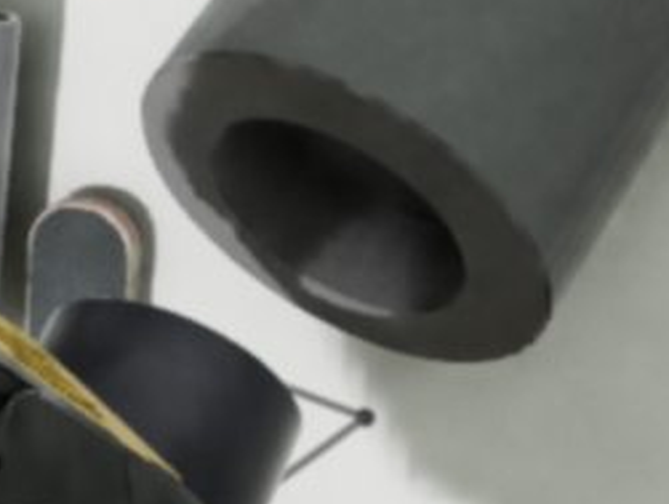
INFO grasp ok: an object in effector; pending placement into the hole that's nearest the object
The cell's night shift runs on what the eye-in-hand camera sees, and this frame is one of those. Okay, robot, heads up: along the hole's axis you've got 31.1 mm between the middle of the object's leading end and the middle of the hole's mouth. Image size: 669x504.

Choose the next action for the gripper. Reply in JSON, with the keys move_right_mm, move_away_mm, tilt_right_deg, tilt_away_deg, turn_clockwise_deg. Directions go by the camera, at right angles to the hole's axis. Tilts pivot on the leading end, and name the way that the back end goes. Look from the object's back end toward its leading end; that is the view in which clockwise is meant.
{"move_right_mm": 5.6, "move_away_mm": 1.4, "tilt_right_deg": -8, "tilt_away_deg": 5, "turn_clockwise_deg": 0}
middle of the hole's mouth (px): (333, 219)
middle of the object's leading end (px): (174, 376)
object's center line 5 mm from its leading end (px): (158, 410)
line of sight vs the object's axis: 65 deg
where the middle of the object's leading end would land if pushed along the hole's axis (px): (300, 192)
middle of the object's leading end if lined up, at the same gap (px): (209, 404)
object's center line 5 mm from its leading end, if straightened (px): (153, 408)
